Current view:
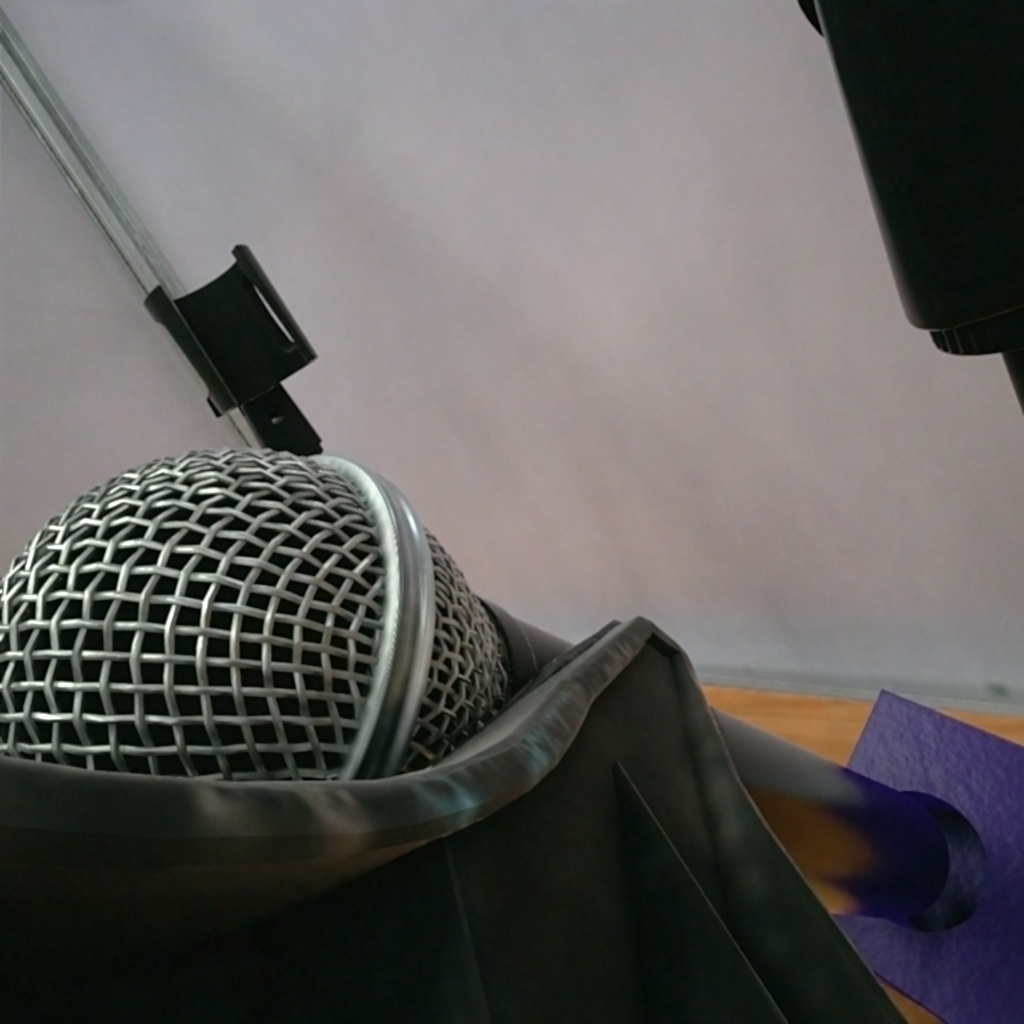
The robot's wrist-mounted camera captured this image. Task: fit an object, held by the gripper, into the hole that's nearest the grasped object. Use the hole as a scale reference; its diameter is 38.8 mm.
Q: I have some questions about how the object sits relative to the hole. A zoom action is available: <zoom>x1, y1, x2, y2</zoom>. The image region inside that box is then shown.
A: <zoom>614, 610, 1024, 1020</zoom>
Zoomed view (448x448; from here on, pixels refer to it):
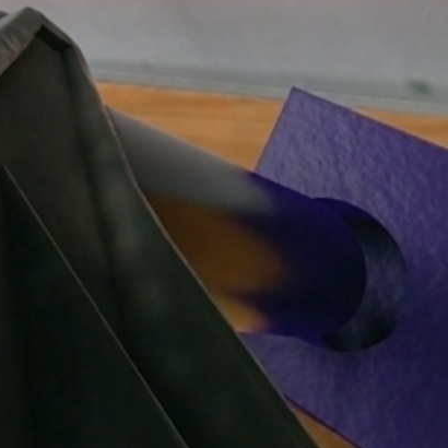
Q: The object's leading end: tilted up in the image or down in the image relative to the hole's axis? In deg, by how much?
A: up, 3°
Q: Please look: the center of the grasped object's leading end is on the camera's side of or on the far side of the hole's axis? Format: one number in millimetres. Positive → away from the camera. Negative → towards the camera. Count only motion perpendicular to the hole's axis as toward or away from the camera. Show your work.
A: Leading end at [293, 263], hole at [328, 271]
Gap along the axis ≈ 16.4 mm
Pushed straight in, it lands at [314, 273]
Its miss has a component of 12.4 px away from the camera
Scale that way ≈ 4.14 px/mm
Offset = 12.4 / 4.14 = 3.0 mm
=> 3.0
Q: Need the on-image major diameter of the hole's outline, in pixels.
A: 166 px
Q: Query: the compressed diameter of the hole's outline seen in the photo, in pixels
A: 141 px
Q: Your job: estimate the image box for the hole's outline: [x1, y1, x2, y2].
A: [255, 197, 408, 351]
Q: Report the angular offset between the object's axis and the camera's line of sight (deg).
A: 18°
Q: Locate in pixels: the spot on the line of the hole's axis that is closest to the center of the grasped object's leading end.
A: [307, 261]
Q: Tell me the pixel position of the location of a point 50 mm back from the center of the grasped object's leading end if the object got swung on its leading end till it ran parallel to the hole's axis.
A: [216, 226]
